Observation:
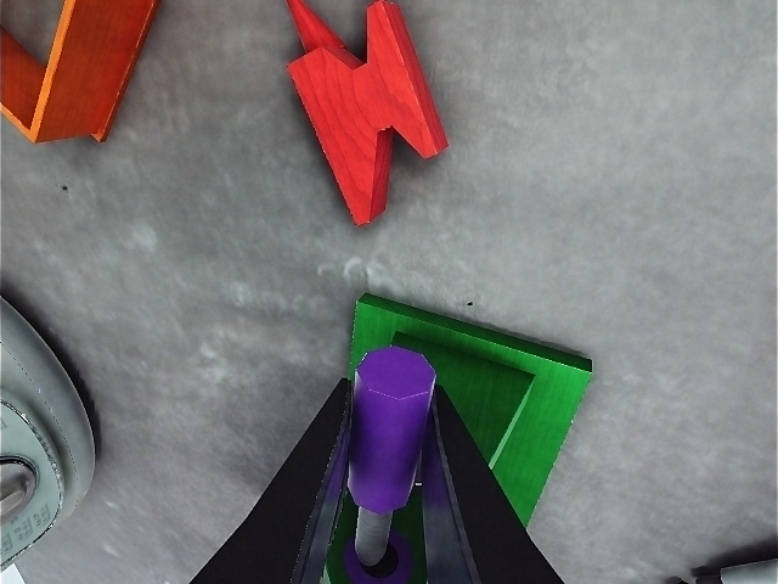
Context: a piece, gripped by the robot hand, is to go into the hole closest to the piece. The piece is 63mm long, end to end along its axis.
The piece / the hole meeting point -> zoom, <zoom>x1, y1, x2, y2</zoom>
<zoom>320, 454, 450, 584</zoom>
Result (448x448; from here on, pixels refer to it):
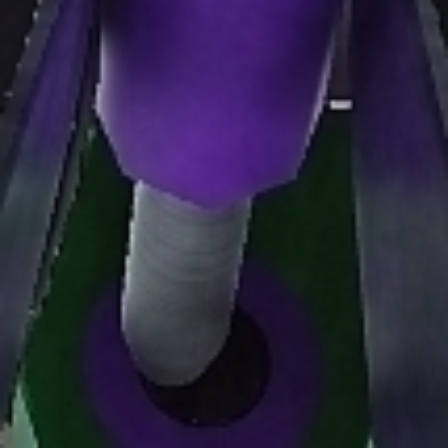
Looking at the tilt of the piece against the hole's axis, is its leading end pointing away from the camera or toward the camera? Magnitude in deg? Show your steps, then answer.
If it were straight, the piece would be seen about 33° from end-on
It's seen about 29° from end-on
Its rear end leans 33 - 29 = 4° toward the camera, so its leading end points away from the camera
So: Away, 4°
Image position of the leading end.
(171, 347)
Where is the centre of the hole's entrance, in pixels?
(203, 359)
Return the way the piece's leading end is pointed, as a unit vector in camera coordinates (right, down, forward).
[-0.10, 0.84, 0.53]
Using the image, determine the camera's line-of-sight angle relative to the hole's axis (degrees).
33°
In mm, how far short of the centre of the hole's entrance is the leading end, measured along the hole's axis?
0.8 mm
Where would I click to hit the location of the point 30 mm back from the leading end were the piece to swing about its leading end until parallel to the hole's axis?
(213, 68)
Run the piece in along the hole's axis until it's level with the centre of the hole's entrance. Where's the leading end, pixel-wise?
(170, 354)
